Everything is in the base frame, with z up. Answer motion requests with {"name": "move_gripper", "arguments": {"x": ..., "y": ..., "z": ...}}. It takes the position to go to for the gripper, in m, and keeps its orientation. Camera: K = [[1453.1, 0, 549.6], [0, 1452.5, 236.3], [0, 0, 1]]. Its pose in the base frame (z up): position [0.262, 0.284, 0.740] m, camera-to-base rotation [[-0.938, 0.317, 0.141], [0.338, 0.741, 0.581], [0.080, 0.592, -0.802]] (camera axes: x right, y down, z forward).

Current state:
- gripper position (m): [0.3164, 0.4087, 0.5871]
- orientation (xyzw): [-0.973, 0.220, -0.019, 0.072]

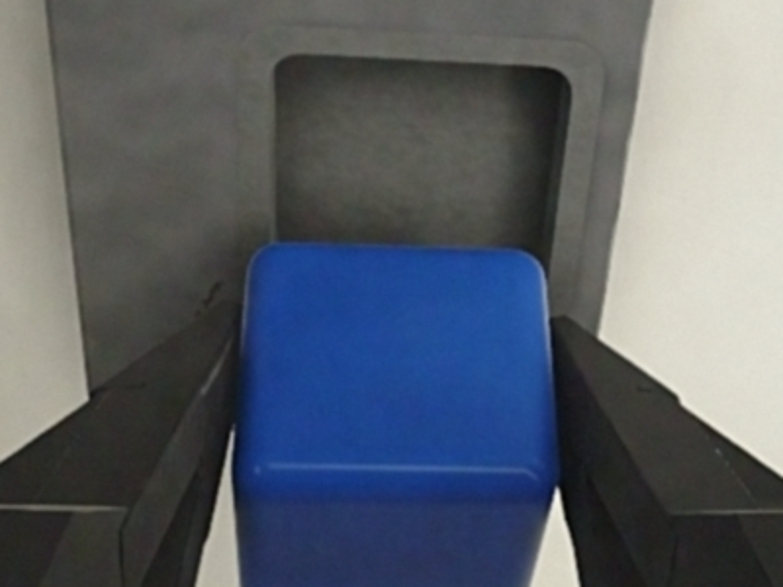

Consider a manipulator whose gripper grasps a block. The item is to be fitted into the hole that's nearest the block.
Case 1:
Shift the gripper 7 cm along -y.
{"name": "move_gripper", "arguments": {"x": 0.3164, "y": 0.3387, "z": 0.5871}}
